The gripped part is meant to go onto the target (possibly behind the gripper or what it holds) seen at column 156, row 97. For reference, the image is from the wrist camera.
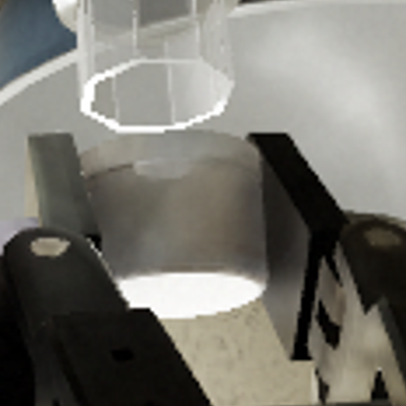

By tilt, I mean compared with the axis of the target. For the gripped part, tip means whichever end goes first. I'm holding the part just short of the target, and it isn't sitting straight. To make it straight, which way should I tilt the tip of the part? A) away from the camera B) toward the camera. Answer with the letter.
A
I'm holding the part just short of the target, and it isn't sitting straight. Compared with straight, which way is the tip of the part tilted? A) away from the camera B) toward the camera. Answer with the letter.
B
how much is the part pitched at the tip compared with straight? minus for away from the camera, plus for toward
+3°
